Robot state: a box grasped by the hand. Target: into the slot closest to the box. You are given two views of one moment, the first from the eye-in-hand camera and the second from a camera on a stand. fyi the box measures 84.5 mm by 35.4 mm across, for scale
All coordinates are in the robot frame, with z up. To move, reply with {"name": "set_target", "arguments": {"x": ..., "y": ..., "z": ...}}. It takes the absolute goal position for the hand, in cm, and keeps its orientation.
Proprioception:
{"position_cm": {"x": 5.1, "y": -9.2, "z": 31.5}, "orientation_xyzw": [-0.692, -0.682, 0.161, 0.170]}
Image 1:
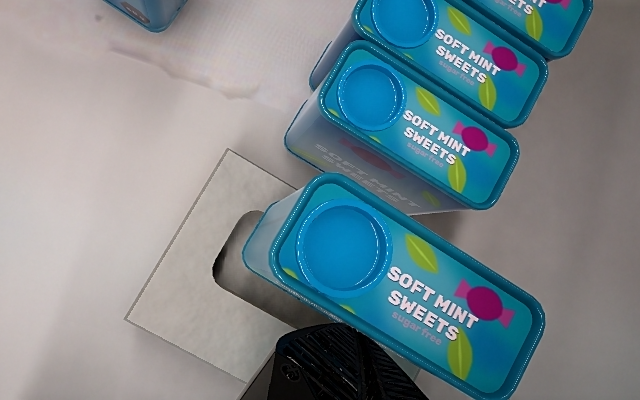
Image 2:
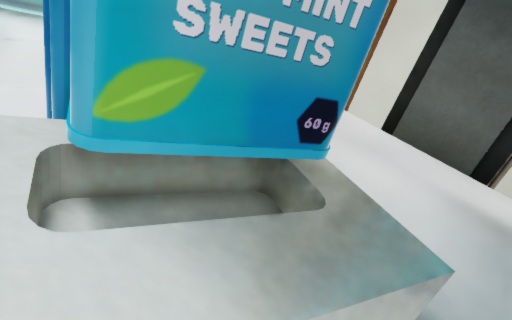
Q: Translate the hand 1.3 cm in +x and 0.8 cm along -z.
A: {"name": "set_target", "arguments": {"x": 6.4, "y": -9.2, "z": 30.7}}
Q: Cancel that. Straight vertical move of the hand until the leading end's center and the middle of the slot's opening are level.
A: {"name": "set_target", "arguments": {"x": 5.1, "y": -9.2, "z": 30.2}}
